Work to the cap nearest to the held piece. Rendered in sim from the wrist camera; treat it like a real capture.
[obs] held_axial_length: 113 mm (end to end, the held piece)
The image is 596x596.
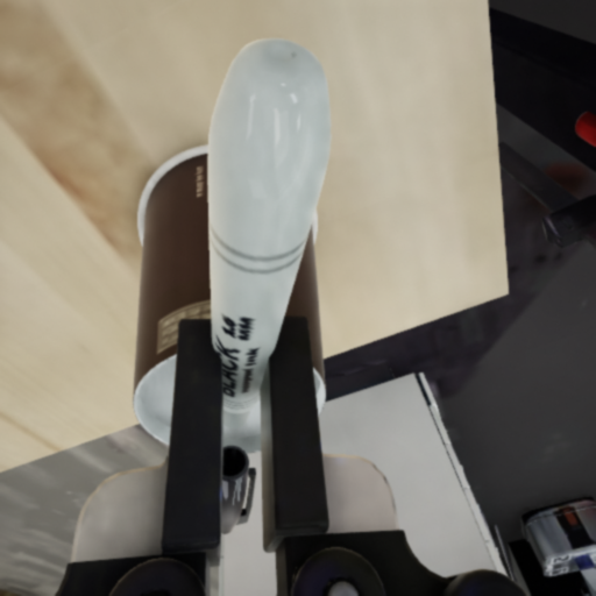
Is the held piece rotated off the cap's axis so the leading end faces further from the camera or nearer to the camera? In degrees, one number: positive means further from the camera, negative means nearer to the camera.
23
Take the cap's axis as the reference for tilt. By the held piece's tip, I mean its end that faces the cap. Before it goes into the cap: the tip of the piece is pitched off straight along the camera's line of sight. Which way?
Away from the lens
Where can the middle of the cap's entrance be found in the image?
(230, 461)
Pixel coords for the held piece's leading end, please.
(234, 413)
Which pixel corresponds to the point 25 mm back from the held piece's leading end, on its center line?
(237, 391)
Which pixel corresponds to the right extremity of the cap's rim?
(245, 462)
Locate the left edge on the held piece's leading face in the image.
(219, 412)
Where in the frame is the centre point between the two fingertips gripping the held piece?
(241, 347)
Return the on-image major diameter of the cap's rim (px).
31
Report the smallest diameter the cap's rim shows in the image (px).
28
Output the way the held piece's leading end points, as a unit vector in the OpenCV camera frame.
[-0.16, 0.46, 0.88]
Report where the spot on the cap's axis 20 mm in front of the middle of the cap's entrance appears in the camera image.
(233, 427)
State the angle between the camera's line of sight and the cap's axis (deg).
30
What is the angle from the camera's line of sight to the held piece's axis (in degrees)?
12
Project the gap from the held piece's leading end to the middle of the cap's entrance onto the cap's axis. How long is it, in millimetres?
27.5 mm
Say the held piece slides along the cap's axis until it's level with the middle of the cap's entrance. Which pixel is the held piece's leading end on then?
(230, 461)
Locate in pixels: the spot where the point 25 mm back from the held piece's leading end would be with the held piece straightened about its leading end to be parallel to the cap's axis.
(238, 356)
